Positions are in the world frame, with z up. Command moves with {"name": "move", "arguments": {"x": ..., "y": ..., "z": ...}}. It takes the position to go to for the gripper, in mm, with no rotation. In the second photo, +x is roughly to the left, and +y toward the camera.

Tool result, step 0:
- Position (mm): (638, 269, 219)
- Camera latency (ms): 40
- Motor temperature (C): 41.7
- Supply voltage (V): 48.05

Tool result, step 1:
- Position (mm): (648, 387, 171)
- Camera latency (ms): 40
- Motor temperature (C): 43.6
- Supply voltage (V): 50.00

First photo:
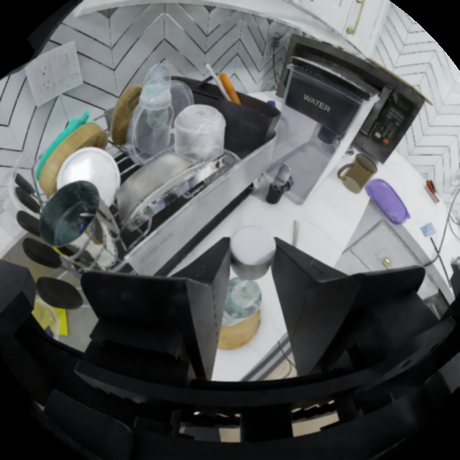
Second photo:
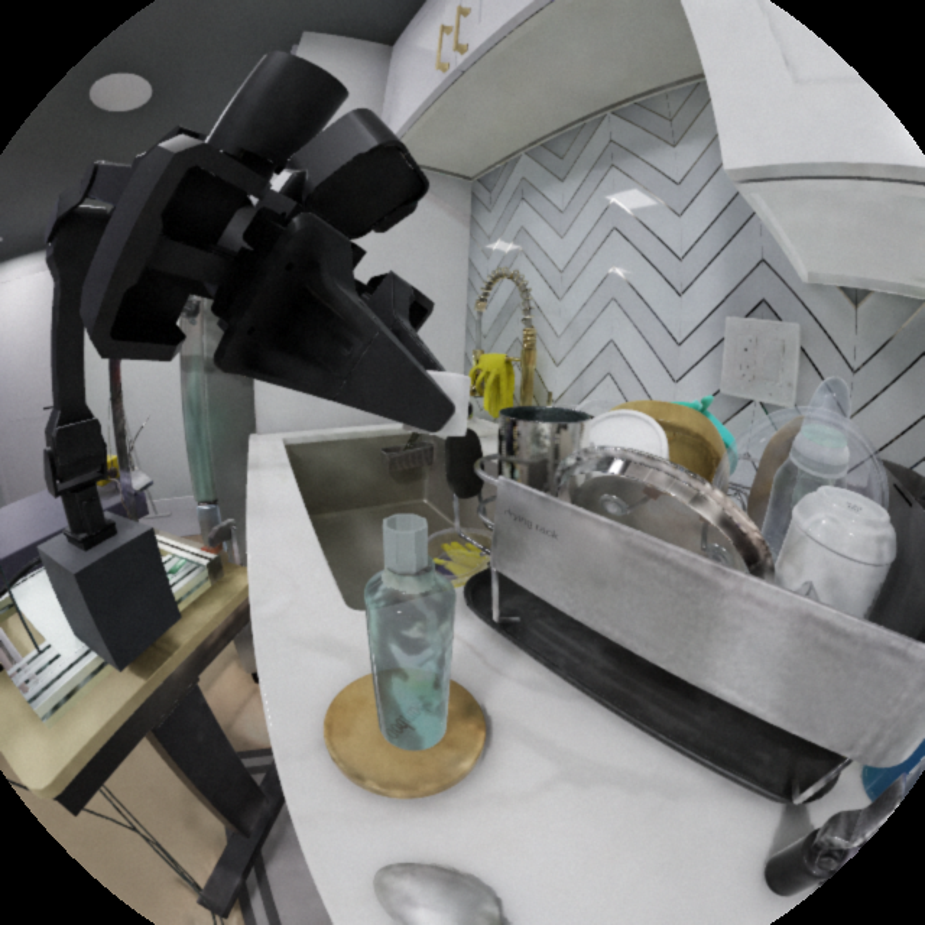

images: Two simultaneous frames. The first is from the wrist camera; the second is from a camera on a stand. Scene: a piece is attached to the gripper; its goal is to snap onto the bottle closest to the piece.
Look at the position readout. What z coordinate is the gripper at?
171 mm
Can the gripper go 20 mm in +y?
{"name": "move", "arguments": {"x": 648, "y": 407, "z": 171}}
